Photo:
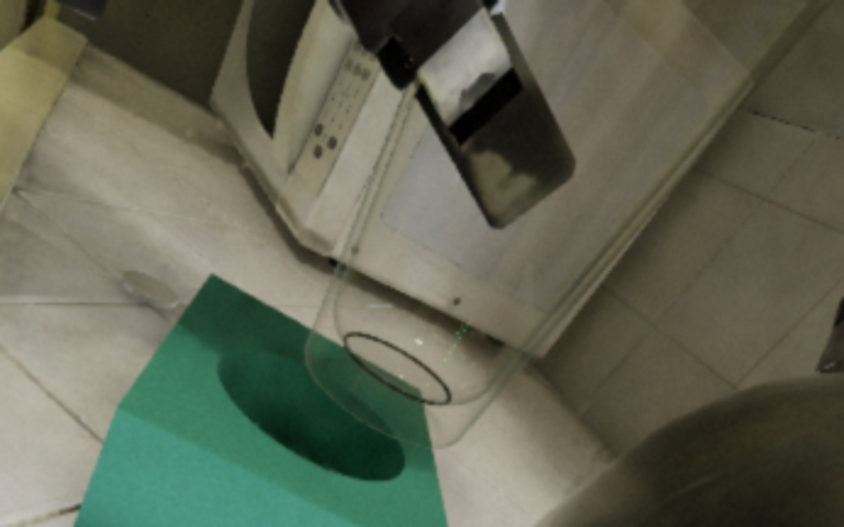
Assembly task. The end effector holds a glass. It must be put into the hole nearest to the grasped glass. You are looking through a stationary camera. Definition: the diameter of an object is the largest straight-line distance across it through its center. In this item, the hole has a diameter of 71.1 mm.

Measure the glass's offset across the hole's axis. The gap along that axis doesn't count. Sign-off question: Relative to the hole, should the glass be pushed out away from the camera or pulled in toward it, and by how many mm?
In toward the camera, 22.3 mm
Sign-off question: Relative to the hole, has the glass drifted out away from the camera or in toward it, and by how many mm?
Out away from the camera, 22.3 mm
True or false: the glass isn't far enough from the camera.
False
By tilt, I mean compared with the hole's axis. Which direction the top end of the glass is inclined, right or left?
It is inclined to the left.
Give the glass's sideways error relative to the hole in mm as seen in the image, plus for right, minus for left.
+16.7 mm
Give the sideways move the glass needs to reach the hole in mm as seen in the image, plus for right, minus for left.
-16.7 mm
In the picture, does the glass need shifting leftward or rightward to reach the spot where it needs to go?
It needs shifting leftward.
